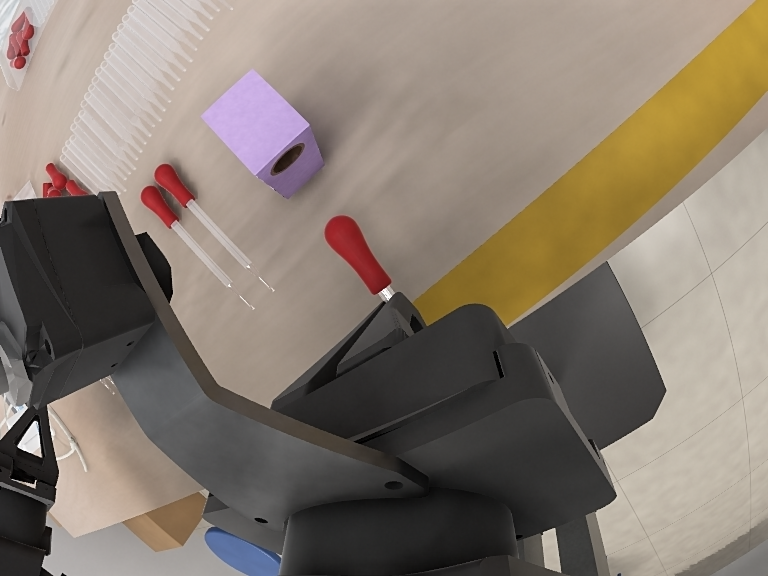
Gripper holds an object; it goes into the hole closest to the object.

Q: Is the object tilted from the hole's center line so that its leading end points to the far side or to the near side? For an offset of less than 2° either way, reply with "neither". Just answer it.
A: neither
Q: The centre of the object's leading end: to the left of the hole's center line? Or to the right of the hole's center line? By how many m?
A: 0.0039 m left
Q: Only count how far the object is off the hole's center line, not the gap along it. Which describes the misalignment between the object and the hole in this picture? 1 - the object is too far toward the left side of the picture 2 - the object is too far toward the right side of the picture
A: 1
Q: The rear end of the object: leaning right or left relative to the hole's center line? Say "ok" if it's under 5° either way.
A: Left
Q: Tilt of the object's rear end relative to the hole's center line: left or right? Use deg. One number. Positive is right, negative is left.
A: -7
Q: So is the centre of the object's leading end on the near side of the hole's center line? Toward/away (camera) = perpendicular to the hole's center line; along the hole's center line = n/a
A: No
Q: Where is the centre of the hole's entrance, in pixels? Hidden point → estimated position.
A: [287, 159]
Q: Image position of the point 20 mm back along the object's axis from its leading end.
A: [358, 255]
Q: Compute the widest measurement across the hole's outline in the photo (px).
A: 38
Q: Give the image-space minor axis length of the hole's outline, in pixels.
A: 11
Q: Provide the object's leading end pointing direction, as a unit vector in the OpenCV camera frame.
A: [-0.59, -0.80, -0.12]
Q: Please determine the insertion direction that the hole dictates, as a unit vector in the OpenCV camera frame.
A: [-0.68, -0.72, -0.12]
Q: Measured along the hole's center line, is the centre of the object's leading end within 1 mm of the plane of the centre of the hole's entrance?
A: No
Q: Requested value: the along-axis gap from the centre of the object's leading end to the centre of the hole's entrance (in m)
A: 0.0317
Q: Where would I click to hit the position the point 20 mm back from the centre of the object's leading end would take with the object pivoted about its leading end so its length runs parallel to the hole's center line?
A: [362, 252]
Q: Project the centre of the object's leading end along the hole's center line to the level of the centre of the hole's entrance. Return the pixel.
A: [283, 167]
